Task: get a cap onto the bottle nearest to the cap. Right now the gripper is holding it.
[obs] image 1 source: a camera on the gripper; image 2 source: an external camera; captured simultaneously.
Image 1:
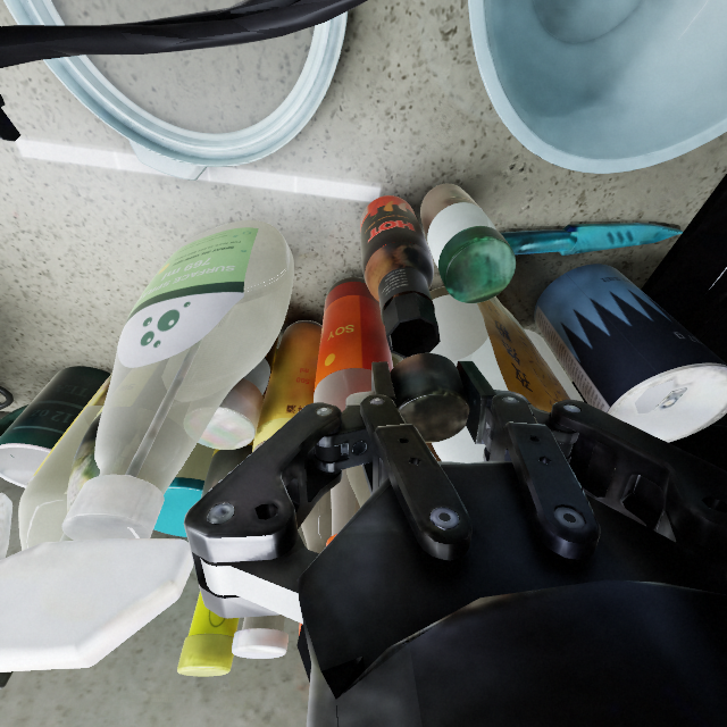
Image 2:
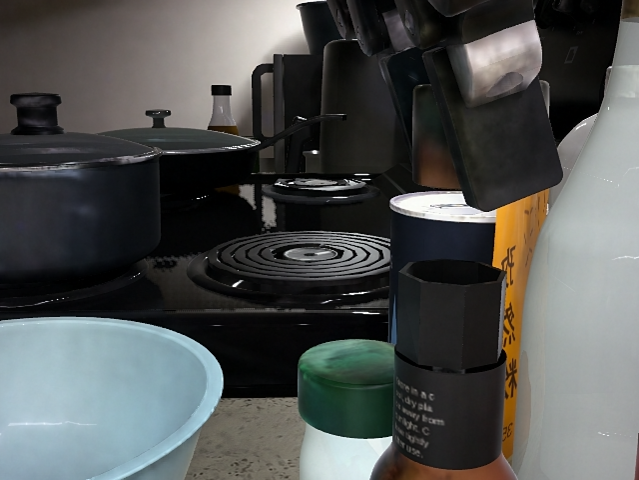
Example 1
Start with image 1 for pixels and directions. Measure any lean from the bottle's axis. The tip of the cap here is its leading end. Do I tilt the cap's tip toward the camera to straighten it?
Yes.

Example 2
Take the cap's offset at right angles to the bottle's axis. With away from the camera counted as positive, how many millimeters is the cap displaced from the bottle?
7 mm
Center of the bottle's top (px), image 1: (413, 338)
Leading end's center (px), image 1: (422, 380)
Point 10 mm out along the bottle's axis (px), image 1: (416, 351)
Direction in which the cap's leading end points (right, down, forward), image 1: [-0.02, -0.65, 0.76]
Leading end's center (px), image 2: (478, 181)
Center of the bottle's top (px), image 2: (452, 271)
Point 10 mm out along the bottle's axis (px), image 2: (454, 234)
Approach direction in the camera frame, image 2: [0.00, 0.98, 0.21]
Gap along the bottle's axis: 23 mm
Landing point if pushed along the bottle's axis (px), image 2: (473, 268)
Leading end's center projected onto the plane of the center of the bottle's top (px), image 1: (415, 348)

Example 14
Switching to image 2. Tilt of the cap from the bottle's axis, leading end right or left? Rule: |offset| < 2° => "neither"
neither

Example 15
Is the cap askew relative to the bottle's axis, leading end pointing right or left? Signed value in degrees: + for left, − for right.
-1
